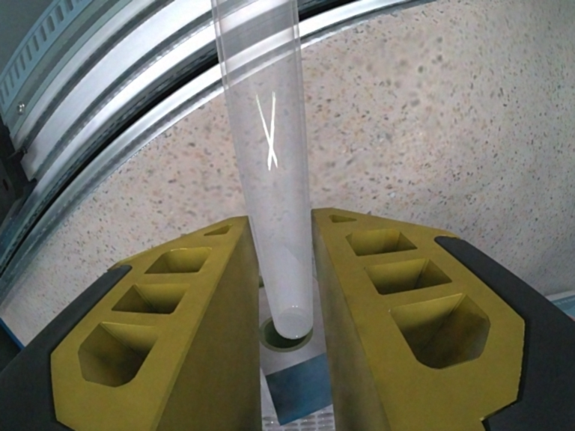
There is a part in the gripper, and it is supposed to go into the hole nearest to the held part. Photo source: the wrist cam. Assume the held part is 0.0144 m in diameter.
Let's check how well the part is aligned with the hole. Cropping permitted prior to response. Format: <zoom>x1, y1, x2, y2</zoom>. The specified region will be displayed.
<zoom>190, 210, 410, 430</zoom>
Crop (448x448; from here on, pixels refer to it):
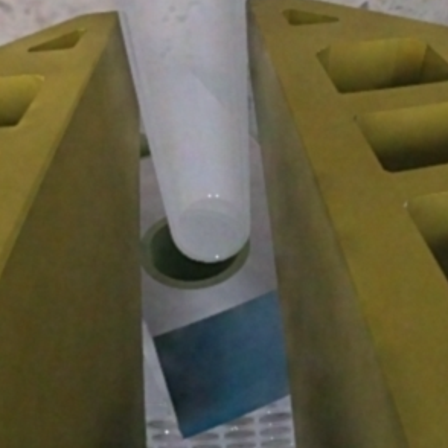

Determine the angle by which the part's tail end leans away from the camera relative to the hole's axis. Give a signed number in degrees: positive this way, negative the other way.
-15

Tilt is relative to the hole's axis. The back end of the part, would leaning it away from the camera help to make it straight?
Yes

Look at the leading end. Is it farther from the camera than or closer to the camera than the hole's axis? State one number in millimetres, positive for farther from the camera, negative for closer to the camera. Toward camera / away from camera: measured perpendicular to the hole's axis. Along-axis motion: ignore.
-0.3
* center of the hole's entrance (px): [193, 246]
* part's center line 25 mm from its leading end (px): [199, 146]
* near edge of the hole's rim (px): [197, 281]
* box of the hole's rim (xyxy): [148, 215, 239, 281]
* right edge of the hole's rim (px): [239, 240]
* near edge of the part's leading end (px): [215, 261]
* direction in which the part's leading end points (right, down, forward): [0.08, 0.79, 0.61]
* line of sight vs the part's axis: 29°
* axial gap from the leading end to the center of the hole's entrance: 5.0 mm
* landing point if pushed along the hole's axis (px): [212, 245]
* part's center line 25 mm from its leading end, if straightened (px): [198, 116]
